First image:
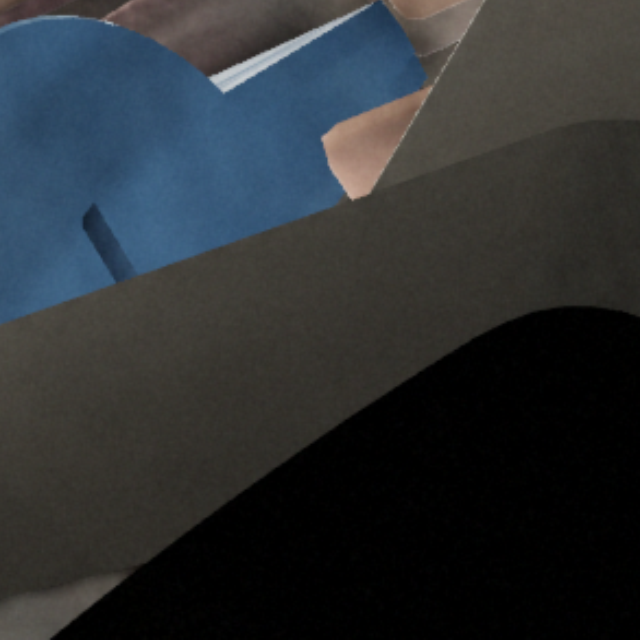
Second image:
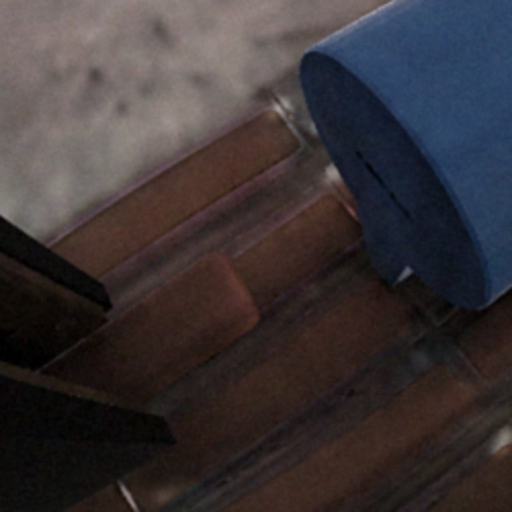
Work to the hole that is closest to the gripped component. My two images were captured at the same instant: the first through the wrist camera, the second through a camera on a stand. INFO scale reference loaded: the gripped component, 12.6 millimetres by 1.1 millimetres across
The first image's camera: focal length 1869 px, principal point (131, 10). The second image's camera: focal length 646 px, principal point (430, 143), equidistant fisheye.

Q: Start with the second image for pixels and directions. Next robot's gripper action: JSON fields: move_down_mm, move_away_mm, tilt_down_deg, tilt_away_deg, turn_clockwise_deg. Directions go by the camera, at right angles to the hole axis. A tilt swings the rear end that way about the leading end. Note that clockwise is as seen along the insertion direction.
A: {"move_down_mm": 0.3, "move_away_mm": 2.0, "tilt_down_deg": 0, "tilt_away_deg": -9, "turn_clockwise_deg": 12}
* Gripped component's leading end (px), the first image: (360, 215)
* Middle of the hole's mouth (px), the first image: (134, 291)
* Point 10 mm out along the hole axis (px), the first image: (234, 255)
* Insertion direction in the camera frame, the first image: [-0.67, 0.34, 0.66]
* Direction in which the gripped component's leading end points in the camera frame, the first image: [-0.77, 0.35, 0.54]
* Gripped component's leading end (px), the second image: (241, 280)
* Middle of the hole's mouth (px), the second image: (384, 186)
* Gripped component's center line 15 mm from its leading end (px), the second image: (148, 341)
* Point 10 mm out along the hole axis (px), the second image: (323, 227)
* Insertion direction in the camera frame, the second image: [0.78, -0.52, 0.34]
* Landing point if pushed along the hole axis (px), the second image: (386, 182)
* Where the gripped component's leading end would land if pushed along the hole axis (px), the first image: (117, 302)
